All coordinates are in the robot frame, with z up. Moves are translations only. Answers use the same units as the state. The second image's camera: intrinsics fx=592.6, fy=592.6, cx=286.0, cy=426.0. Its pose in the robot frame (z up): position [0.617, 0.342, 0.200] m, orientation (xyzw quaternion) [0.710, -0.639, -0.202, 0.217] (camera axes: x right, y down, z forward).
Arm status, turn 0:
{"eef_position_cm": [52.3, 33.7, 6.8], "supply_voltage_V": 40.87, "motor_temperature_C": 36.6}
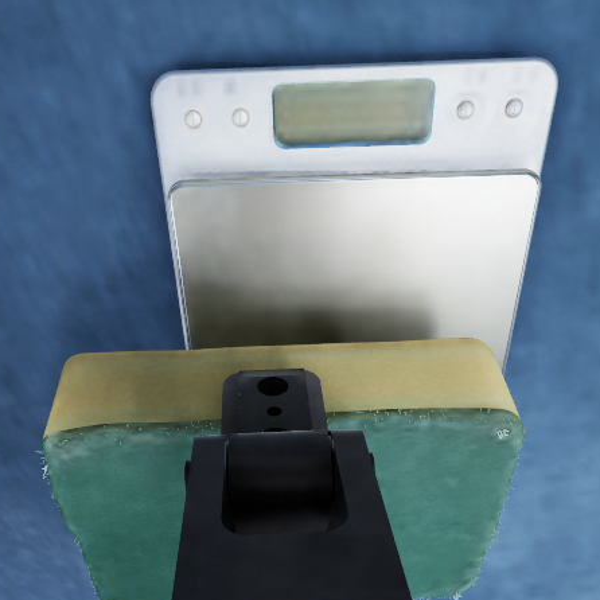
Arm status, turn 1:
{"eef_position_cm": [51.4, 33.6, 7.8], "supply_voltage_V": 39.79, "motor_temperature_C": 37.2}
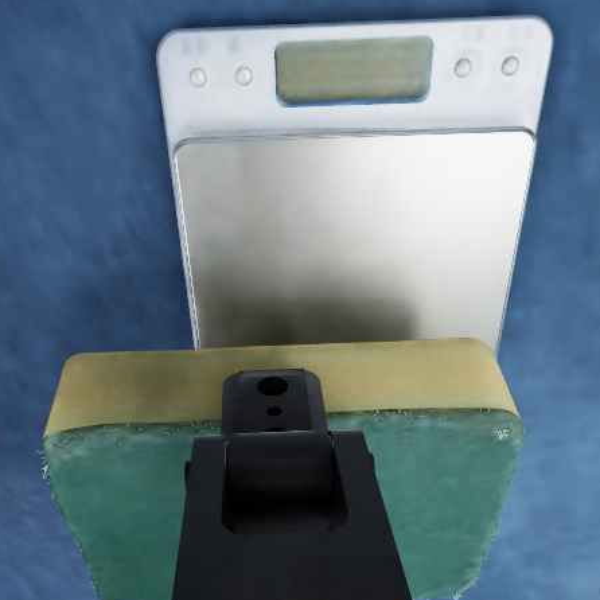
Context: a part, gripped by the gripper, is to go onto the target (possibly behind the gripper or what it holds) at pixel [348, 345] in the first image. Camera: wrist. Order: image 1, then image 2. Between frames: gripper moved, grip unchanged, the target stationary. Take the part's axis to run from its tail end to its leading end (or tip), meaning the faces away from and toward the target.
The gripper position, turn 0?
[52.3, 33.7, 6.8]
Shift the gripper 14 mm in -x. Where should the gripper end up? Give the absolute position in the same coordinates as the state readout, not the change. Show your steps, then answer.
Now at [51.4, 33.6, 7.8]
Move by [-1.4, 0.0, 0.0]
x: 51.4 - 1.4 = 50.0
y: 33.6 + 0.0 = 33.6
z: 7.8 + 0.0 = 7.8
Answer: [50.0, 33.6, 7.8]
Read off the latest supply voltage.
39.79 V
